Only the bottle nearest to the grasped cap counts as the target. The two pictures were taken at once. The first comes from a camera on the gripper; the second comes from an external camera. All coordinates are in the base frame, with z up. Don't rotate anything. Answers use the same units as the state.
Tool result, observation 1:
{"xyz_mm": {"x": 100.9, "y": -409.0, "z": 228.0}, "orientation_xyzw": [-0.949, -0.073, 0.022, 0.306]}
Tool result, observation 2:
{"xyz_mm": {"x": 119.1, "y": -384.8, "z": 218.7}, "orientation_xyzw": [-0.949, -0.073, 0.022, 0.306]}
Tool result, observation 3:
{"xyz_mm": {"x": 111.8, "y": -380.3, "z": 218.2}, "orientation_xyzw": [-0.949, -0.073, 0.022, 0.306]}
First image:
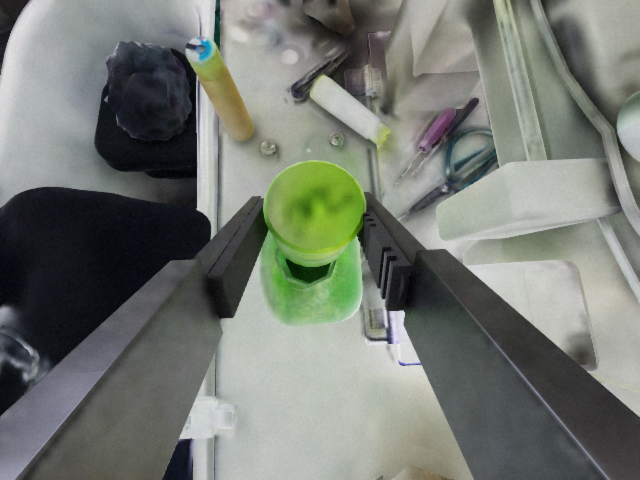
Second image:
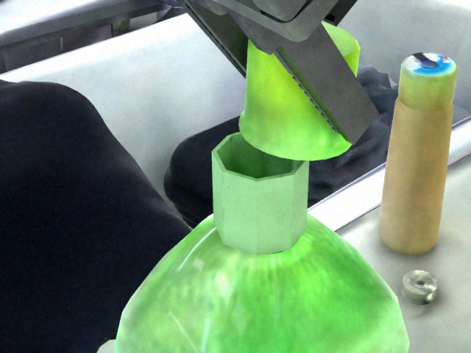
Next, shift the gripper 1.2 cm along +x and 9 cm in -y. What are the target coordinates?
{"x": 123.8, "y": -470.3, "z": 218.2}
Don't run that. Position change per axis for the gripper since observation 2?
{"x": -7.3, "y": 4.5, "z": -0.5}
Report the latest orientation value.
[-0.949, -0.073, 0.022, 0.306]
